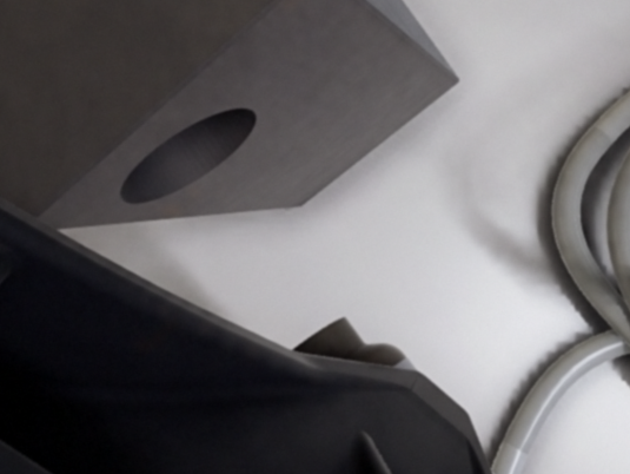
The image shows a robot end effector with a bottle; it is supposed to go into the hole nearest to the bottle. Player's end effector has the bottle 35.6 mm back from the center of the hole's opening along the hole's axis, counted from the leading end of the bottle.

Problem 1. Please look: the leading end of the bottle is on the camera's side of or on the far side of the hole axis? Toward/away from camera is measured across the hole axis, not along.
Camera's side
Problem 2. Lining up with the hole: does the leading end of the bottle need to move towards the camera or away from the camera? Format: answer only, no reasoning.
Away
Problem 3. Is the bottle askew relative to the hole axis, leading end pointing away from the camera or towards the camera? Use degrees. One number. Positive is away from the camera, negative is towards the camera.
4
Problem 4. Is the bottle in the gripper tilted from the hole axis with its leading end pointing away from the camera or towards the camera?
Away
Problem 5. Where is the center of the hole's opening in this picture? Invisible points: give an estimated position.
(190, 157)
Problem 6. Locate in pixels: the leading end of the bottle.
(304, 347)
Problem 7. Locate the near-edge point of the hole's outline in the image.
(175, 134)
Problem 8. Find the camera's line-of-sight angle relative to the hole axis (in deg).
72
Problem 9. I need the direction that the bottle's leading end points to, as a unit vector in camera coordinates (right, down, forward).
[-0.60, -0.80, 0.11]
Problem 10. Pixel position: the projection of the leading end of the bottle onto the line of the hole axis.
(317, 338)
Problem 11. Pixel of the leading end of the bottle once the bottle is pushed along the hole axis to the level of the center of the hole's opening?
(175, 163)
